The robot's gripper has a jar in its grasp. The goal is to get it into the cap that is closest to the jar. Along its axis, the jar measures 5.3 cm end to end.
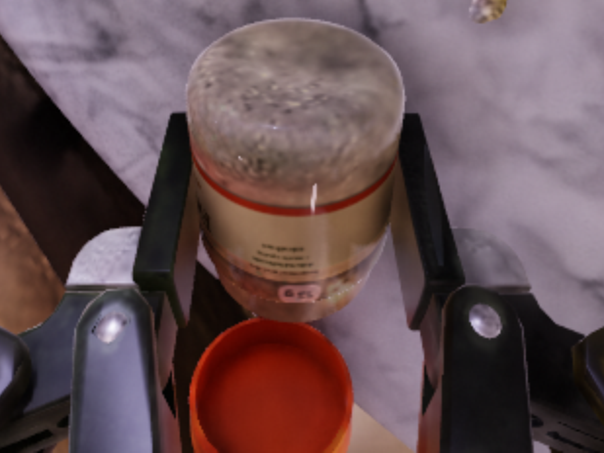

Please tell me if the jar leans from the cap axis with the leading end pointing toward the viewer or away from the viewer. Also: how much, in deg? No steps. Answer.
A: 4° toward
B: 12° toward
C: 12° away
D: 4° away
C
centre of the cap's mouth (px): (271, 385)
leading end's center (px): (292, 241)
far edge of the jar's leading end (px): (291, 179)
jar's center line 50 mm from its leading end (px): (295, 74)
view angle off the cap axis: 38°
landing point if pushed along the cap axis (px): (291, 380)
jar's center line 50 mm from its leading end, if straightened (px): (294, 52)
